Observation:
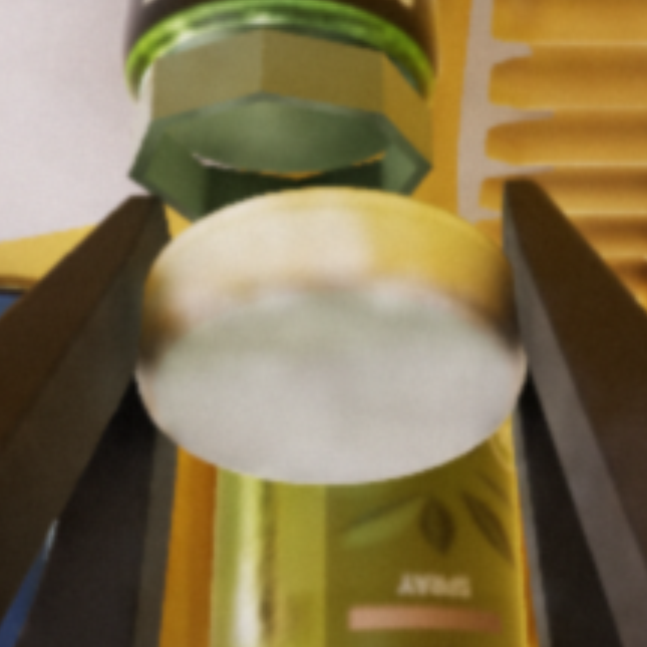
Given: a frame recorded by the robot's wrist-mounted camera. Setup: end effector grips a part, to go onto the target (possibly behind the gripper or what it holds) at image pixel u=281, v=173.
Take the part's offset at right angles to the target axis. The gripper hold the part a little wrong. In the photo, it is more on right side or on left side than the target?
Right side
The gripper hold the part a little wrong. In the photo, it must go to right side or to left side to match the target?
Left side
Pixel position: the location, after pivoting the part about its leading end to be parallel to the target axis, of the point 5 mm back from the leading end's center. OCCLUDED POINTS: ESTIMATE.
(334, 361)
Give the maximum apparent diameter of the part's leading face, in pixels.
376 px
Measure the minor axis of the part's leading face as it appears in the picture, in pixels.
221 px
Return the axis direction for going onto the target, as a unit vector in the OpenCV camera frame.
[-0.06, -0.91, 0.42]
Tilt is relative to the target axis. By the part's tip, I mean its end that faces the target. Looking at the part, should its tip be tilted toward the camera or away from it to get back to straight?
toward
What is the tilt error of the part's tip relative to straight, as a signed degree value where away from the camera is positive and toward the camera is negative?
+14°
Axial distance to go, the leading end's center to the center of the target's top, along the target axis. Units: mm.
12.9 mm
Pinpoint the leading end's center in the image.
(334, 307)
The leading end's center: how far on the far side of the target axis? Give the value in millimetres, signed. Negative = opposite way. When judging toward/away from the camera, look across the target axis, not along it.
0.4
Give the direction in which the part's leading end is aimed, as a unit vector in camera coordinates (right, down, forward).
[-0.08, -0.78, 0.62]
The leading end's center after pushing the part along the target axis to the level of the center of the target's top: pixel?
(334, 177)
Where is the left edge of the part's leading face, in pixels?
(141, 306)
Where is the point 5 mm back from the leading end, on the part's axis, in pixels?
(334, 354)
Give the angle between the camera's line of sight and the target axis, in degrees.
62°
